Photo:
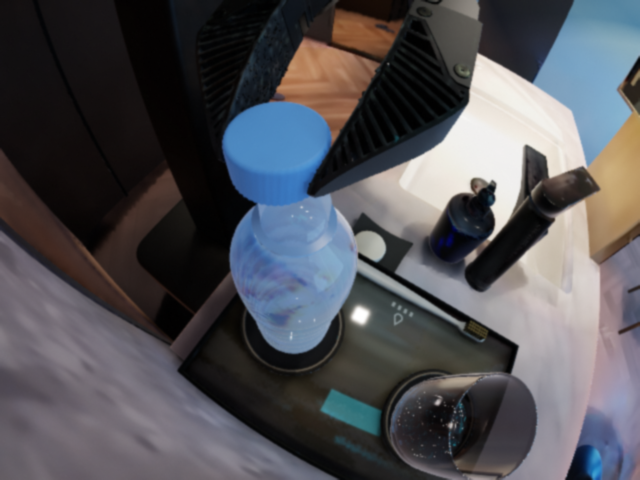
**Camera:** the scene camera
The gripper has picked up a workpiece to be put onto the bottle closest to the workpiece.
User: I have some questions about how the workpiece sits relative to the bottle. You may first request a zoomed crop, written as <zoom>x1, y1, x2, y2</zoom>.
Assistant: <zoom>200, 50, 400, 250</zoom>
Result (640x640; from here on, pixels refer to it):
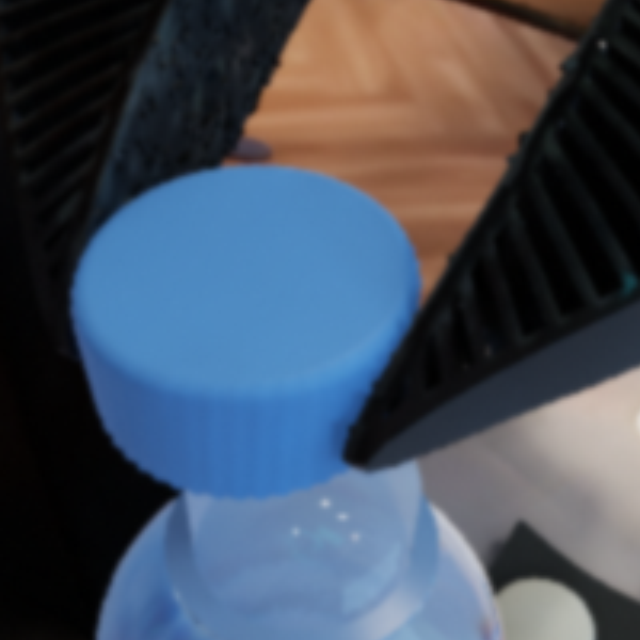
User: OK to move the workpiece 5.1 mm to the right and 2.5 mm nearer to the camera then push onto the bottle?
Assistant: Not yet. Swing the workpiece's rear end 4° further from the camera, pivoting on its lower end. Then make that move, and slide it straight on.
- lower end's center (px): (251, 369)
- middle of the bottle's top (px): (303, 481)
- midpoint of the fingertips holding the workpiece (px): (203, 446)
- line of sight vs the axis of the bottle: 38°
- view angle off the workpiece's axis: 41°
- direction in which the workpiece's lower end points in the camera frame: [-0.06, 0.45, 0.89]
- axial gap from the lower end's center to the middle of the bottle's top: 14.5 mm
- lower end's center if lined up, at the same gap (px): (305, 387)
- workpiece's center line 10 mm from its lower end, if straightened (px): (249, 290)
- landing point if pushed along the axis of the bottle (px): (255, 463)
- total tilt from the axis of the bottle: 4°
